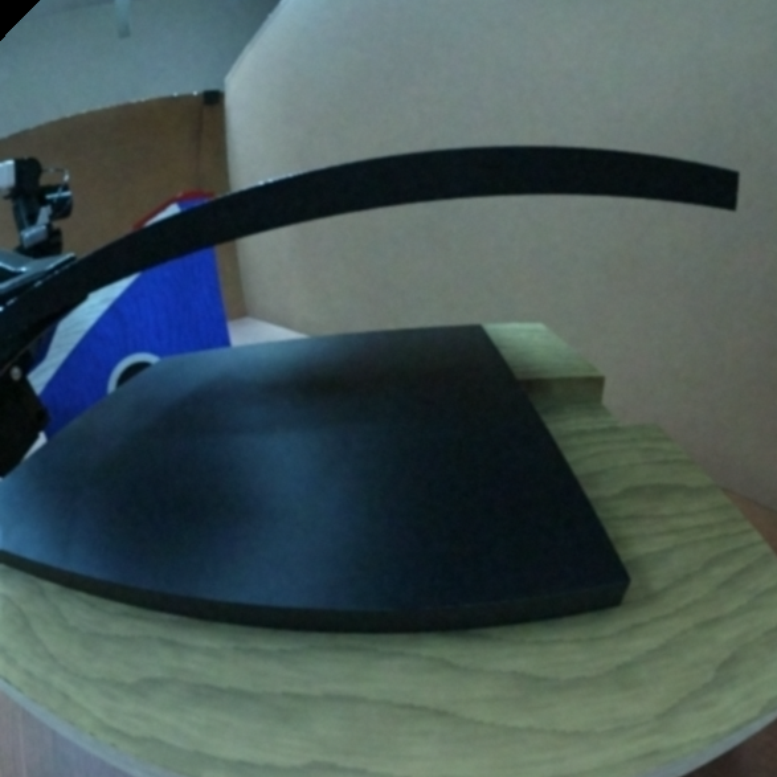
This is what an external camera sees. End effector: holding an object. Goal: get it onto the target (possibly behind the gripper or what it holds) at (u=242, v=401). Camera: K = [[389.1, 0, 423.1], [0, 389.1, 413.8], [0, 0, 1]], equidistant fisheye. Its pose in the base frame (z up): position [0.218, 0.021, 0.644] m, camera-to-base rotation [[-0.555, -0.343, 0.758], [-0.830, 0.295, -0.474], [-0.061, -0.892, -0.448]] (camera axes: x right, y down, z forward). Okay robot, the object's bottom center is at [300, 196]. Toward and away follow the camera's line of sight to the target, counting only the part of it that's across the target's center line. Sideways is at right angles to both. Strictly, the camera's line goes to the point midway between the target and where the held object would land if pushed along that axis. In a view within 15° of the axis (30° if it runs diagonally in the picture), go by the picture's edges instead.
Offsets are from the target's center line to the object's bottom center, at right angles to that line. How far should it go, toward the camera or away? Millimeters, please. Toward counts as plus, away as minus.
+6.9 mm
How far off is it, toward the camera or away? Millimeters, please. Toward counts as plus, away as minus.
-6.9 mm
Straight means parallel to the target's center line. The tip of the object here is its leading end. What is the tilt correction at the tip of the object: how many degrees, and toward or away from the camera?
9° toward the camera
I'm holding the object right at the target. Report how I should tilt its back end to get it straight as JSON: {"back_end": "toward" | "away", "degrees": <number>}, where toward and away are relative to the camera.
{"back_end": "away", "degrees": 9}
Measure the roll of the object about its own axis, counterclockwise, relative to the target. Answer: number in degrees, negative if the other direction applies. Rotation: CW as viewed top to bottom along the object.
-1
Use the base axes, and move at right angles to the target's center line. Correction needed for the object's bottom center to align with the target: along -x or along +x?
-x
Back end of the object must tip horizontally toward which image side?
Right
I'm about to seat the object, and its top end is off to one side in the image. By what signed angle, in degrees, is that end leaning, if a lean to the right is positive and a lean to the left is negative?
-7°
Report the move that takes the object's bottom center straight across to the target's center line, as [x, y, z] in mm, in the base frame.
[-2.8, 22.4, 0.0]
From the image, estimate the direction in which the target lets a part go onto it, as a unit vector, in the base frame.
[0.00, 0.00, -1.00]
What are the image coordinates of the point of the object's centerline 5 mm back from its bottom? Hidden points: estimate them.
[296, 176]
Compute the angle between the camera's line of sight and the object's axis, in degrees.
87°
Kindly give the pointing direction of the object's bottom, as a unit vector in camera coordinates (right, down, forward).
[0.12, 0.78, 0.61]
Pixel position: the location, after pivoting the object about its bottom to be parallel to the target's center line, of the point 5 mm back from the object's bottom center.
[298, 176]
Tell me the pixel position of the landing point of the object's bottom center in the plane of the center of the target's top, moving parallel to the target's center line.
[323, 373]
